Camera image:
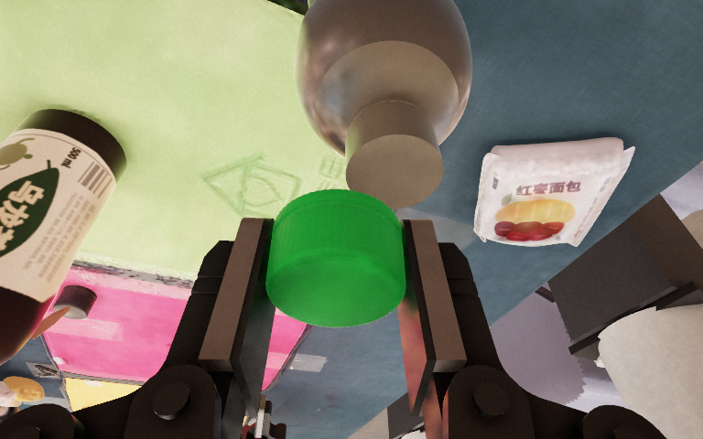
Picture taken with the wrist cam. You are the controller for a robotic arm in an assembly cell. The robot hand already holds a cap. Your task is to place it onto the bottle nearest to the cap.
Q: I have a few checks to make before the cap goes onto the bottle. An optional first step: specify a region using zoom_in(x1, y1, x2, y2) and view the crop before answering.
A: zoom_in(140, 30, 500, 390)
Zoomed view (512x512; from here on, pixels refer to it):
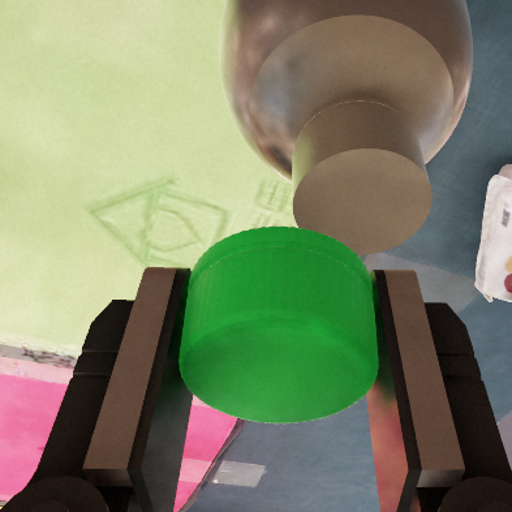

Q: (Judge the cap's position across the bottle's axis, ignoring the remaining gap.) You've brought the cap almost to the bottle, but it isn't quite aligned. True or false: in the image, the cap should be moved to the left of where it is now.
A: False

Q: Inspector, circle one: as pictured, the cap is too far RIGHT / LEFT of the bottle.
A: Left

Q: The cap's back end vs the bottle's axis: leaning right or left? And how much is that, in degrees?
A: 0°

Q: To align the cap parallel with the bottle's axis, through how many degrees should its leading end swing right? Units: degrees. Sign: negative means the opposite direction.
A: 0

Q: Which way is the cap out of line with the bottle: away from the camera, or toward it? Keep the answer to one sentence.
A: It is out of line away from the camera.

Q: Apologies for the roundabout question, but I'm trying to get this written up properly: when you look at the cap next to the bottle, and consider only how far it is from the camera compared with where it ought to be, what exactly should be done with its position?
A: Move it closer to the camera

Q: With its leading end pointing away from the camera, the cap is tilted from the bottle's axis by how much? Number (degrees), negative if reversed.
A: 0

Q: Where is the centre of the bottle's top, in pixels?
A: (361, 206)

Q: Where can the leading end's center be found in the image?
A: (281, 290)

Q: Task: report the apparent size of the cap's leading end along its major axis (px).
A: 182 px

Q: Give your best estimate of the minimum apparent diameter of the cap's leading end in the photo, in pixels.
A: 119 px

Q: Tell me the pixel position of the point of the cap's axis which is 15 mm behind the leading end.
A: (279, 365)

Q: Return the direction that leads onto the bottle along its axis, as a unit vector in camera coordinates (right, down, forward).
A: [-0.01, -0.73, 0.68]

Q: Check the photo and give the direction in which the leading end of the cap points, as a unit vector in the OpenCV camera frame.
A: [0.00, -0.73, 0.68]

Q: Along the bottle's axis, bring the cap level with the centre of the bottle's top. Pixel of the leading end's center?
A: (282, 222)
